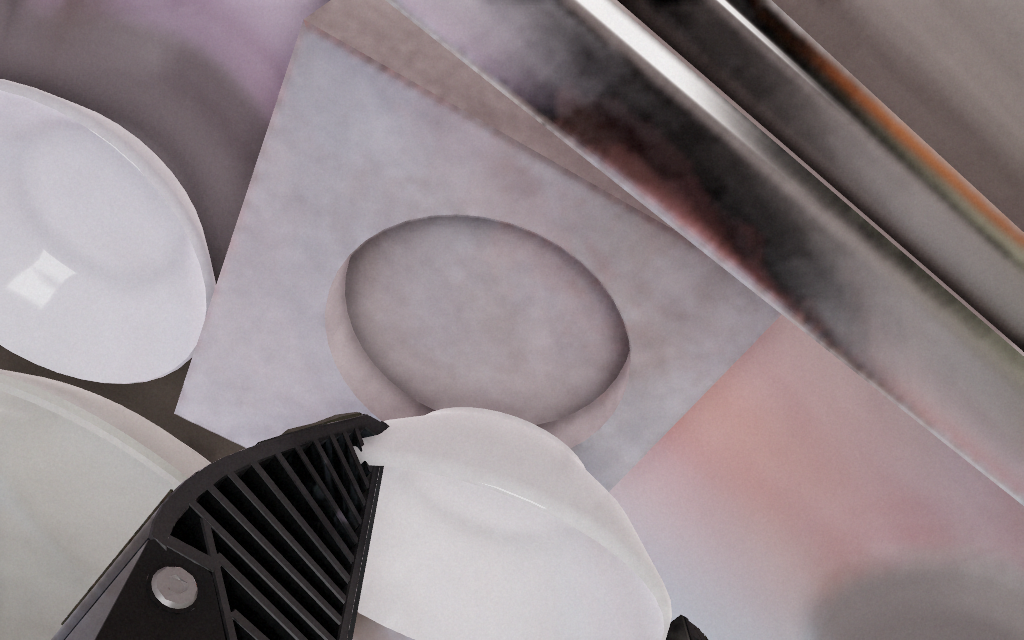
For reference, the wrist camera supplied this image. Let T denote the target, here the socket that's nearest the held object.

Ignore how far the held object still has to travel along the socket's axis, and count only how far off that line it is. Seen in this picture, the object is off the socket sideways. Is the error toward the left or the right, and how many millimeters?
Toward the right, 10.3 mm
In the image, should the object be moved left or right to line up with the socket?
Left
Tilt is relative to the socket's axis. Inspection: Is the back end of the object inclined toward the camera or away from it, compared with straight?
The back end is inclined 12° away from the camera.
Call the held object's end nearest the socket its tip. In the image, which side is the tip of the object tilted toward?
Right
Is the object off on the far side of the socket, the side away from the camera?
Yes
